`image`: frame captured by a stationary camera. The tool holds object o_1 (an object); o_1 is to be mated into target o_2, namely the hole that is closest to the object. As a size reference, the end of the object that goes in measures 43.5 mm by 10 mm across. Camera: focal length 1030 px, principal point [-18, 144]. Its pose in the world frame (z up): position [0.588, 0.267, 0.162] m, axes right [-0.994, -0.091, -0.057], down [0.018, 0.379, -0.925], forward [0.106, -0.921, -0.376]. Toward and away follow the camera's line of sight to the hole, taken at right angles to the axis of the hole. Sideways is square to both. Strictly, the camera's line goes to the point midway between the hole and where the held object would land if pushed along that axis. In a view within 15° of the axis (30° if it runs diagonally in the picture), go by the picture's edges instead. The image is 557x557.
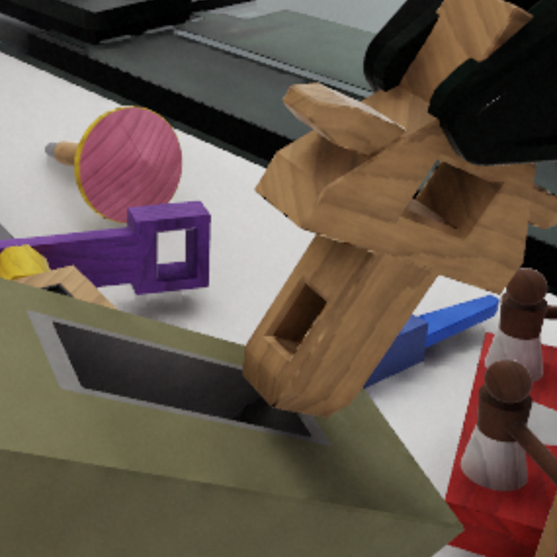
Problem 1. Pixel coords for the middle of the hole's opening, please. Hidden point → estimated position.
[189, 382]

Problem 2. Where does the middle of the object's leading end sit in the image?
[283, 396]

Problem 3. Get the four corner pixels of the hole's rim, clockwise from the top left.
[51, 320], [274, 378], [312, 437], [81, 387]

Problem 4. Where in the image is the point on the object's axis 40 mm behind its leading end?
[440, 158]

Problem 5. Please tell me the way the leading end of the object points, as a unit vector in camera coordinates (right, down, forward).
[-0.44, 0.86, 0.27]

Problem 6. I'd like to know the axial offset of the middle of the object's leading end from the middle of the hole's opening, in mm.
2 mm

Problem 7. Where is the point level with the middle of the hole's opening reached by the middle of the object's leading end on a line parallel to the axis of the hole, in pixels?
[273, 406]

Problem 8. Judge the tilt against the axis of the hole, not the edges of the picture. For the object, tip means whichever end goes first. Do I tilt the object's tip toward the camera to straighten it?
No.

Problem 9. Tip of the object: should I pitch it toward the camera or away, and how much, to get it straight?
Away, 4°

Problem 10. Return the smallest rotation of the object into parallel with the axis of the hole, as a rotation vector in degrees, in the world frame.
[-7, -7, -5]

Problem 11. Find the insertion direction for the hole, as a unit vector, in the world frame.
[0.59, -0.03, -0.81]

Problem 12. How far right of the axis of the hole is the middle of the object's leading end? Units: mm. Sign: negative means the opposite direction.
10

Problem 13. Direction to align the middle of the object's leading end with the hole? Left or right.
Left

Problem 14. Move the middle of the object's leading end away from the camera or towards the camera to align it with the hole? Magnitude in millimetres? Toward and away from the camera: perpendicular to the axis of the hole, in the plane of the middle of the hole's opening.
Towards, 14 mm

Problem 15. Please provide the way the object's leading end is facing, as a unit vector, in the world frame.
[0.48, 0.12, -0.87]
